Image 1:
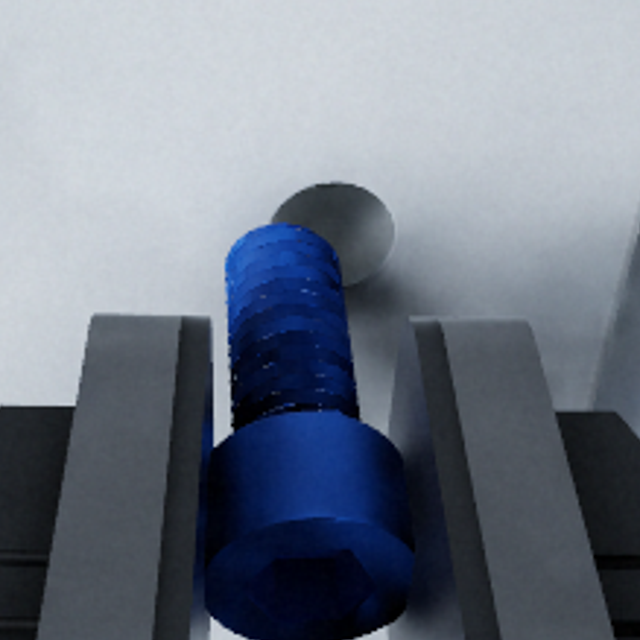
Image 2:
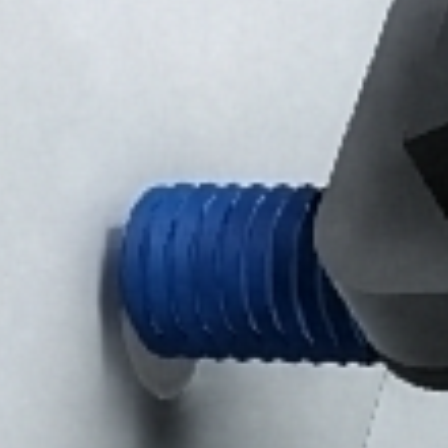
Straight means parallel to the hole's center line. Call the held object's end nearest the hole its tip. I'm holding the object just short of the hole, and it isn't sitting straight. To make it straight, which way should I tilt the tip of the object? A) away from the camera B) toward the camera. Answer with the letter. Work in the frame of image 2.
B
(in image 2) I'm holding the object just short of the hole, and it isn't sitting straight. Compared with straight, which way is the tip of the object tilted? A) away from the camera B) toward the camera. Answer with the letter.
A
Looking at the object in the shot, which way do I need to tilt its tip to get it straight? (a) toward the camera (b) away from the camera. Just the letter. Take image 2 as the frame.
a
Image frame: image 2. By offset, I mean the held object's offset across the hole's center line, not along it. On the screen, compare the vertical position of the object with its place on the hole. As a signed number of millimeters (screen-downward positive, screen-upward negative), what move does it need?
+1.4 mm
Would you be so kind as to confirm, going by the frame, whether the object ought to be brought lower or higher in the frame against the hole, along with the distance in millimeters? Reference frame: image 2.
Lower, 1.4 mm
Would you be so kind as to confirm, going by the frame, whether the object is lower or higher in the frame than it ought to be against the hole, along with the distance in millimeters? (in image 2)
Higher, 1.4 mm
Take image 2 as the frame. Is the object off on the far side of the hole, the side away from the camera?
No
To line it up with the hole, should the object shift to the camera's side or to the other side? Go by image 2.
the other side
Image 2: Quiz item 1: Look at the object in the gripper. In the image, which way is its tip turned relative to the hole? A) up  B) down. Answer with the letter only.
A
